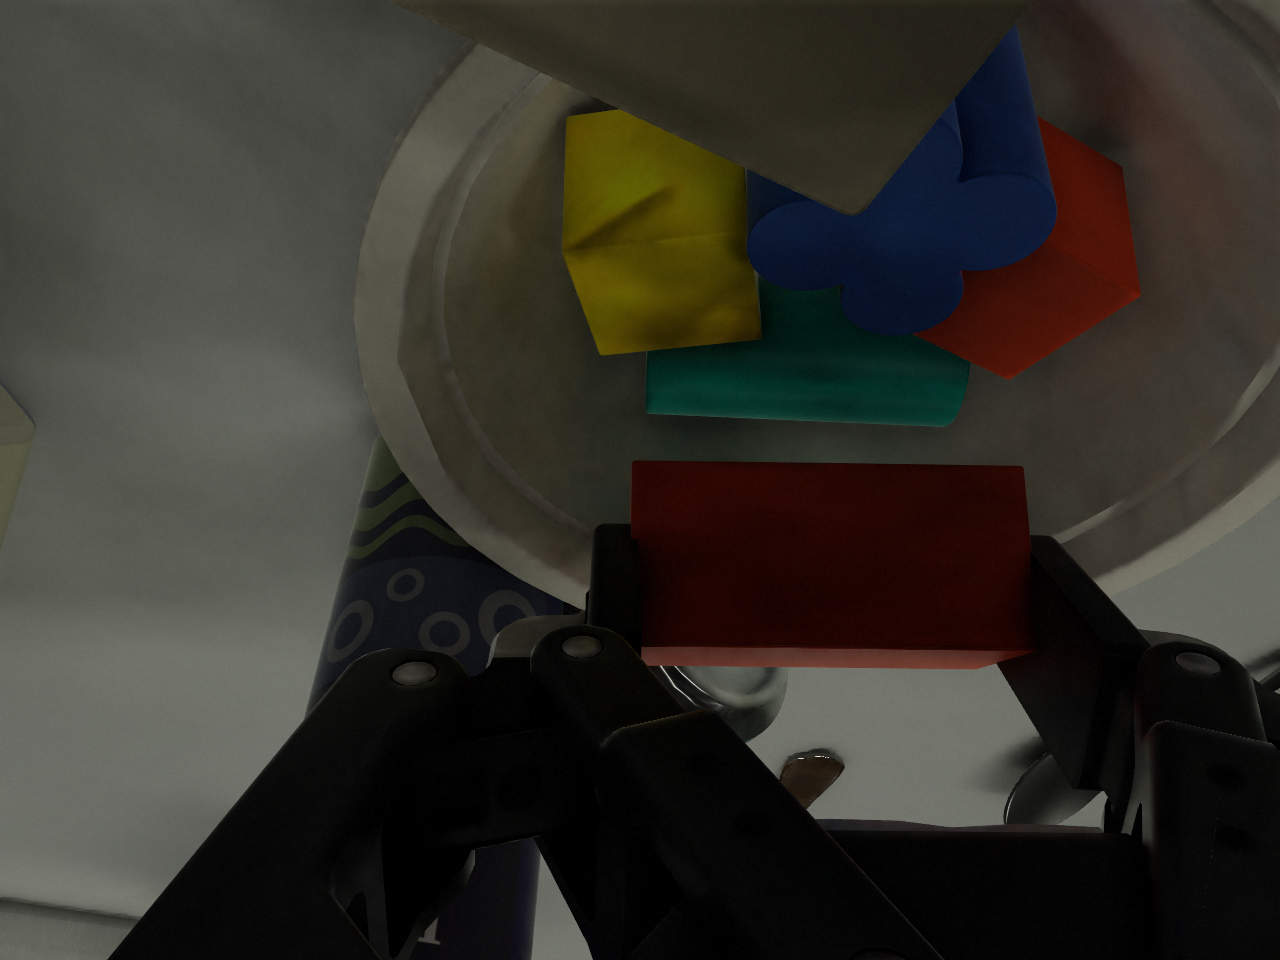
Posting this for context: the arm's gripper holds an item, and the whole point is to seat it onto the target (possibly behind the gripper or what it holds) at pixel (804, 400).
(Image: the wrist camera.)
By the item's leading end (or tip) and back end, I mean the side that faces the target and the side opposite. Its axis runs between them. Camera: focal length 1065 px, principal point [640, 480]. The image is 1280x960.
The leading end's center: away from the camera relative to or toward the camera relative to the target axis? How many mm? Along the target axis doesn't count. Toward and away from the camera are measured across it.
9.1 mm toward

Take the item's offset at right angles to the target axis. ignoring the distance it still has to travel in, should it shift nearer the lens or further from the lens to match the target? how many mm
further from the lens, 9.1 mm

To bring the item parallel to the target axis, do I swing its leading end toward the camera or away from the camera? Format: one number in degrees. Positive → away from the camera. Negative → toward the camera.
24.2

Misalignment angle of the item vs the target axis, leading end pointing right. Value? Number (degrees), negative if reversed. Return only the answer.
3.3

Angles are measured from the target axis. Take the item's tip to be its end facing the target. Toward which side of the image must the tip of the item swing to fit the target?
Left

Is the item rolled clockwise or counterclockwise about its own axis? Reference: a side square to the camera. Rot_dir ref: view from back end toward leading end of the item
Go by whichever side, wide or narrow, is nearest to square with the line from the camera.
clockwise
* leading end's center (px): [812, 486]
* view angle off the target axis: 46.3 degrees
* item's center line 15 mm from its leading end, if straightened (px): [819, 561]
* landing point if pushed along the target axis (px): [800, 365]
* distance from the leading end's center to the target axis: 9.1 mm
